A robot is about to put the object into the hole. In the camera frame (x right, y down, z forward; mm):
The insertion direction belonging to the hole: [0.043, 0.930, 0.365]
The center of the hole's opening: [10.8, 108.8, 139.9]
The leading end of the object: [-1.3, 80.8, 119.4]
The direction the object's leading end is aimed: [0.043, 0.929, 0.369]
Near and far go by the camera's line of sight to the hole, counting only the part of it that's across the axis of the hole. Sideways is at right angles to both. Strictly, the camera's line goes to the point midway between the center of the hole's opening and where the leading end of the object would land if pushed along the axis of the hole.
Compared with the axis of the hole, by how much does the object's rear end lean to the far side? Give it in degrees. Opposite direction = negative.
0

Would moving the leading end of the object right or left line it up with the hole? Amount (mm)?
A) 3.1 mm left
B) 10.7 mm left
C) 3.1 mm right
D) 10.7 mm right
D

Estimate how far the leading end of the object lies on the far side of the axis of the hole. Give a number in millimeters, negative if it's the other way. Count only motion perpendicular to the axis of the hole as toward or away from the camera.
-8.7

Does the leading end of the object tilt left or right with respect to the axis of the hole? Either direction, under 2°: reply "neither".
neither
